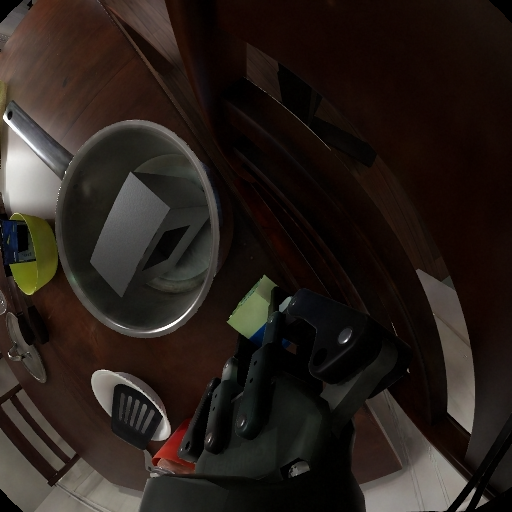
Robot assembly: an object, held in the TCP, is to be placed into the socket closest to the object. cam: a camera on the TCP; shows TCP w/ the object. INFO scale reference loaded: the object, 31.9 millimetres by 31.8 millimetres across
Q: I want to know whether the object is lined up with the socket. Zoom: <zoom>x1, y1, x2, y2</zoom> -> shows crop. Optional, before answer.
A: <zoom>110, 160, 320, 370</zoom>
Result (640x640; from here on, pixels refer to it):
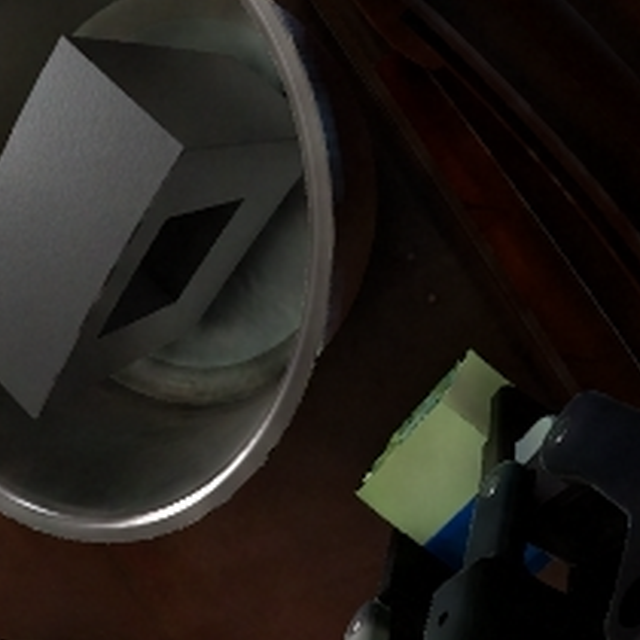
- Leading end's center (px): [414, 419]
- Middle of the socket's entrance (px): [172, 265]
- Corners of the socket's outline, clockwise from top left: [166, 218], [245, 197], [176, 302], [95, 340]
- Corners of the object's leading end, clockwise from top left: [470, 348], [441, 400], [354, 494], [394, 433]
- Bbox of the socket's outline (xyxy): [95, 197, 245, 340]
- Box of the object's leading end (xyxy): [354, 348, 470, 494]
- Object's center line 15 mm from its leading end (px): [464, 460]
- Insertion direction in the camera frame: [-0.76, -0.65, 0.00]
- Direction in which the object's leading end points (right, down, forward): [-0.77, -0.64, 0.00]
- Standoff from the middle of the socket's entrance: 67 mm
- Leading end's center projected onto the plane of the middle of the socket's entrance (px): [200, 230]
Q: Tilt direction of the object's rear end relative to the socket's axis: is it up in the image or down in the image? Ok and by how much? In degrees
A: Up, 1°
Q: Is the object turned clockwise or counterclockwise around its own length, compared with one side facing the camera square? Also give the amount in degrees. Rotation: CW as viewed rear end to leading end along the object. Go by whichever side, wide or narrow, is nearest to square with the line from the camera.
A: Counterclockwise, 29°
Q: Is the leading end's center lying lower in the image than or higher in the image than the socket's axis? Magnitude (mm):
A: Higher, 11 mm
